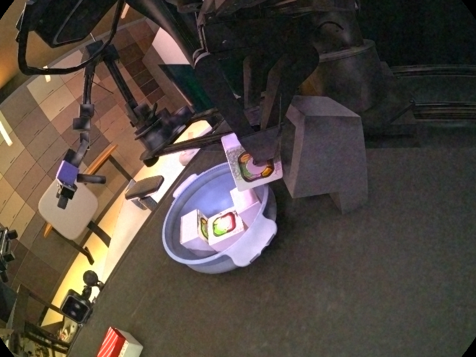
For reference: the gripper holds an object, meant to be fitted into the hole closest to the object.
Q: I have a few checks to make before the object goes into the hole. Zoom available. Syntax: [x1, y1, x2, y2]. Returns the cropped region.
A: [210, 80, 320, 190]
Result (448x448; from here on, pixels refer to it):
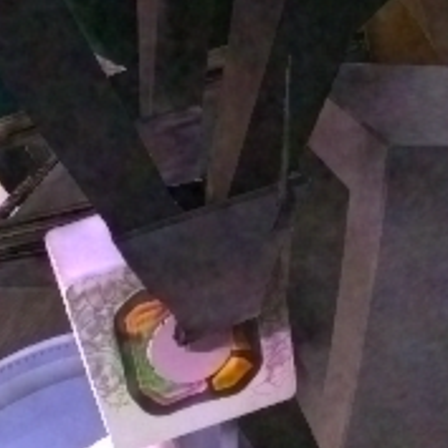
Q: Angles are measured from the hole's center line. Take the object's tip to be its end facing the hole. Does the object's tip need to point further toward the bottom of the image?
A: Yes
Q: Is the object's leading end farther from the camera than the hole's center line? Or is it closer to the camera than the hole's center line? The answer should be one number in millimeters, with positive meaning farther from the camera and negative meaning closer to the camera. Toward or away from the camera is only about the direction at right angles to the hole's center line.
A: 11
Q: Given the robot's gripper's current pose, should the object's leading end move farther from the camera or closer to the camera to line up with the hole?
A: closer
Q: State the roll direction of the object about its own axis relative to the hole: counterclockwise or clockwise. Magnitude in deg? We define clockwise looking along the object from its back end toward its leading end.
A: 0°
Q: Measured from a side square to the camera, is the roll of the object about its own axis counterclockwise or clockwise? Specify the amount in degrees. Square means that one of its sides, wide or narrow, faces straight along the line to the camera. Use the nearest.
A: 34° clockwise
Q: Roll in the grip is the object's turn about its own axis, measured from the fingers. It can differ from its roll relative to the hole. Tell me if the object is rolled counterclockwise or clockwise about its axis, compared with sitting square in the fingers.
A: counterclockwise
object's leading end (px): (265, 286)
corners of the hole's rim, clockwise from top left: (299, 136), (351, 190), (322, 400), (283, 326)
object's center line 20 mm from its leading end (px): (166, 317)
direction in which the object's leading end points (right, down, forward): [0.95, -0.32, 0.03]
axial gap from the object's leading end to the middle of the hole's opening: 6 mm
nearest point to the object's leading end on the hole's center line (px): (280, 270)
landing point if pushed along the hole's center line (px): (295, 283)
